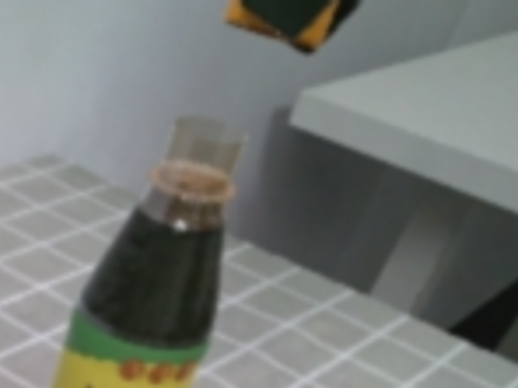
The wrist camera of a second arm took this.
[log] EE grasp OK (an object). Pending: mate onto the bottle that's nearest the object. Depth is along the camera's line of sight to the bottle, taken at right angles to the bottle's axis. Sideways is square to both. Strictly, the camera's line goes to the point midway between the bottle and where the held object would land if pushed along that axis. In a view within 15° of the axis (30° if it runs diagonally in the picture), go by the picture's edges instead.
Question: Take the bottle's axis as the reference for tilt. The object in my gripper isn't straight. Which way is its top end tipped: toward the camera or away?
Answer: Away from the camera.
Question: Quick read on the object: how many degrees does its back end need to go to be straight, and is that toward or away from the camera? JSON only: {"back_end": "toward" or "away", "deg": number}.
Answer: {"back_end": "toward", "deg": 14}
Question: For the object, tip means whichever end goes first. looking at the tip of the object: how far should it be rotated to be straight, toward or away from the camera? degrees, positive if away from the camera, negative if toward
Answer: +14°
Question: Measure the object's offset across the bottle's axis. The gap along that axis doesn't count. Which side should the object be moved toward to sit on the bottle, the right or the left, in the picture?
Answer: left
